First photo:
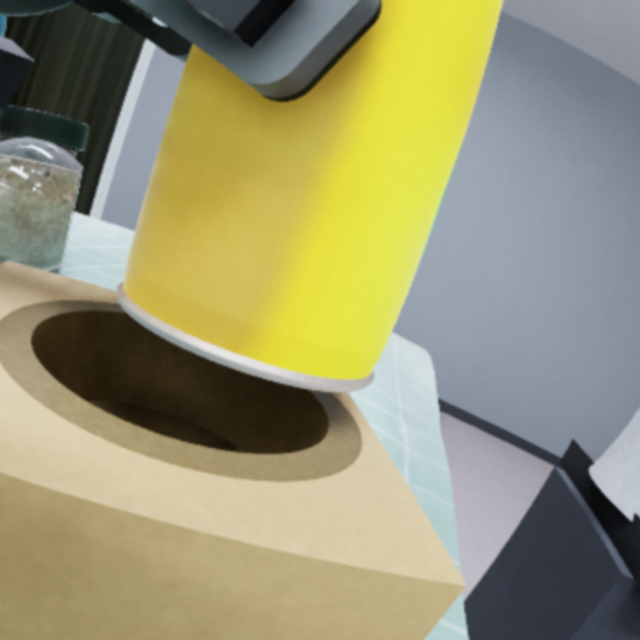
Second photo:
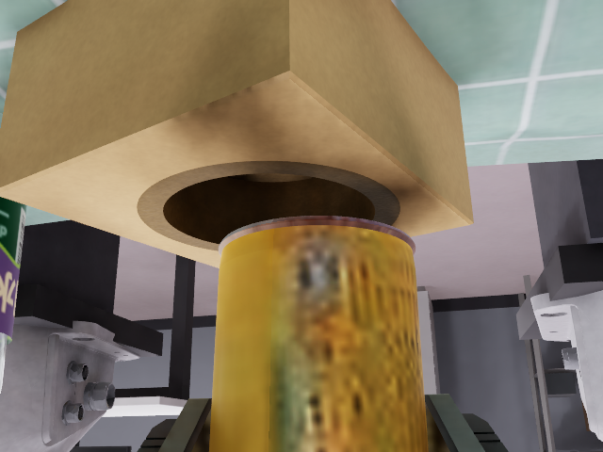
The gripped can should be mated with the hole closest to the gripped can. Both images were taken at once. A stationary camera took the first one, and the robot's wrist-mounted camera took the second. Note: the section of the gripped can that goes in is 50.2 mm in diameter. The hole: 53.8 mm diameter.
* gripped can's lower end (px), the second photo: [316, 249]
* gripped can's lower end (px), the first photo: [246, 329]
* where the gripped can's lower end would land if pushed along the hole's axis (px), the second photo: [316, 220]
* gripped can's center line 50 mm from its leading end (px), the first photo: [333, 76]
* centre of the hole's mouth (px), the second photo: [270, 217]
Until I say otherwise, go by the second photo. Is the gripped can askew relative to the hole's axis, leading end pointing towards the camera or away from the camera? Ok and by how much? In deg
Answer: 0 degrees
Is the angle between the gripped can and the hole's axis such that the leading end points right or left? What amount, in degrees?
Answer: right, 1 degree
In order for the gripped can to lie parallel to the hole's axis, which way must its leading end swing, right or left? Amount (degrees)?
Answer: left, 1 degree
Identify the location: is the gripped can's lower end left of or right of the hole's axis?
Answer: right
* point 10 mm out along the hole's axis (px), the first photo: [202, 314]
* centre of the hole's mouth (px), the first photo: [185, 367]
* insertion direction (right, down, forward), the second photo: [-0.01, -0.94, 0.34]
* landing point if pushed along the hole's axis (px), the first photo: [233, 367]
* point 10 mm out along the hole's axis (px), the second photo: [269, 254]
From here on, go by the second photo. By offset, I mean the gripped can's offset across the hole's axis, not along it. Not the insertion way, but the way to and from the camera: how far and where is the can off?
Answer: 3 mm too far from the camera
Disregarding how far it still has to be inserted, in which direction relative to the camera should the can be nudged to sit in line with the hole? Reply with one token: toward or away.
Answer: toward
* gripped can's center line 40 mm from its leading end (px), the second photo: [317, 411]
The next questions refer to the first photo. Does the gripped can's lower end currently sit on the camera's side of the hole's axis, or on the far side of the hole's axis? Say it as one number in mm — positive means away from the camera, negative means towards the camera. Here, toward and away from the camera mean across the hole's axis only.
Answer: 9
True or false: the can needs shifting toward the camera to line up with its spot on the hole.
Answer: True
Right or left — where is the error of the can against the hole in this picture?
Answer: Right
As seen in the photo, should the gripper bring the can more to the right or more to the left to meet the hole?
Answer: It should bring it more to the left.
